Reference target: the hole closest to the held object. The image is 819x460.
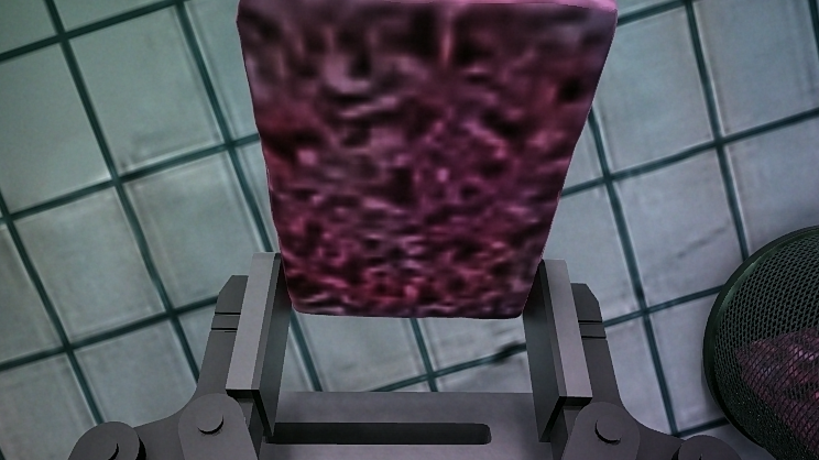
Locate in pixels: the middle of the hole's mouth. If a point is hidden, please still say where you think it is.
[377, 433]
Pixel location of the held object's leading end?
[408, 312]
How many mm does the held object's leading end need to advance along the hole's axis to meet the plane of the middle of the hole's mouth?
29.5 mm
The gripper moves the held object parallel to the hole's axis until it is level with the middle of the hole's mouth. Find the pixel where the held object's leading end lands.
[405, 384]
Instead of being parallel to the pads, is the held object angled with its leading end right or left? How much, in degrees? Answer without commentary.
0°
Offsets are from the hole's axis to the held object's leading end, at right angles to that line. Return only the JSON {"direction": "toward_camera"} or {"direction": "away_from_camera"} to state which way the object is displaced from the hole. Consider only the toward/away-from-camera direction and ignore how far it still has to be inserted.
{"direction": "away_from_camera"}
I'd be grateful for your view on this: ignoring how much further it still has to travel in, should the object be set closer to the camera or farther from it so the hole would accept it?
closer
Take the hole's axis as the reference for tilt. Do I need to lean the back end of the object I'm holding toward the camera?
No.
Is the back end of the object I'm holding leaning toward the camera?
Yes.
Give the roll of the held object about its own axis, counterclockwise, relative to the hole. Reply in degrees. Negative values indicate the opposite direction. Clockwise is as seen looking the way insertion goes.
-1
